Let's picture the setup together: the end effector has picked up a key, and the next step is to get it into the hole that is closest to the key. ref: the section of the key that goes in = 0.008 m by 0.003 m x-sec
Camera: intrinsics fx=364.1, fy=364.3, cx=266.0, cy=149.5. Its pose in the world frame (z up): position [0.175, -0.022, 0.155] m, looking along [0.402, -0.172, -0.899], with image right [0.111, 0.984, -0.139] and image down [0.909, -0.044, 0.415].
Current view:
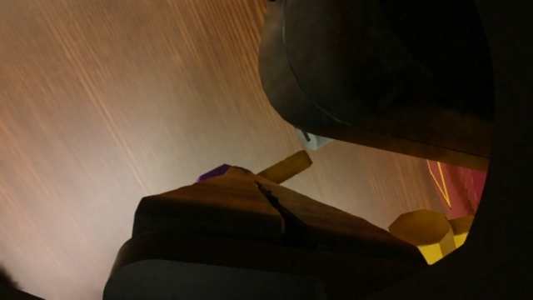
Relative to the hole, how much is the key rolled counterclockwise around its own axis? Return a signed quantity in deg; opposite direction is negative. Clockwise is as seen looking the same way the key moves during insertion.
+1
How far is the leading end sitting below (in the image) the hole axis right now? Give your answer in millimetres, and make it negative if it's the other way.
+10.1
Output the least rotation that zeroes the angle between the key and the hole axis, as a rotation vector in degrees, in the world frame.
[10, 5, 4]
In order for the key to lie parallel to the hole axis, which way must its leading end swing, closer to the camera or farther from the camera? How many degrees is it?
12° closer
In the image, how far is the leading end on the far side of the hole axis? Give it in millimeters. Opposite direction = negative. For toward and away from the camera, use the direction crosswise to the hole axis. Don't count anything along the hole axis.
+7.6
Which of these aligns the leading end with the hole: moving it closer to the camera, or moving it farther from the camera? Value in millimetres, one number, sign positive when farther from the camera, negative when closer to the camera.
-7.6
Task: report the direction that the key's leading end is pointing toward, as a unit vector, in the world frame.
[-0.11, 0.73, -0.68]
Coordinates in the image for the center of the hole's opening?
(303, 131)
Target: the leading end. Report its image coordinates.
(308, 156)
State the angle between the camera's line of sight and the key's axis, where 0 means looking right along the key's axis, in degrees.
59
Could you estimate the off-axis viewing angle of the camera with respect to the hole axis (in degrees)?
69
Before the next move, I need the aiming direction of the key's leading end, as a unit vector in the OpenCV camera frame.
[0.80, -0.41, 0.44]
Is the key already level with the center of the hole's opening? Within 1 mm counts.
Yes
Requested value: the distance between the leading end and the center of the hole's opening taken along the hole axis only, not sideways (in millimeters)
0.5
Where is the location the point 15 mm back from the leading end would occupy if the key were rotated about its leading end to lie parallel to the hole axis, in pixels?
(278, 173)
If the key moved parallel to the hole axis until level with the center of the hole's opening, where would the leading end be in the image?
(309, 156)
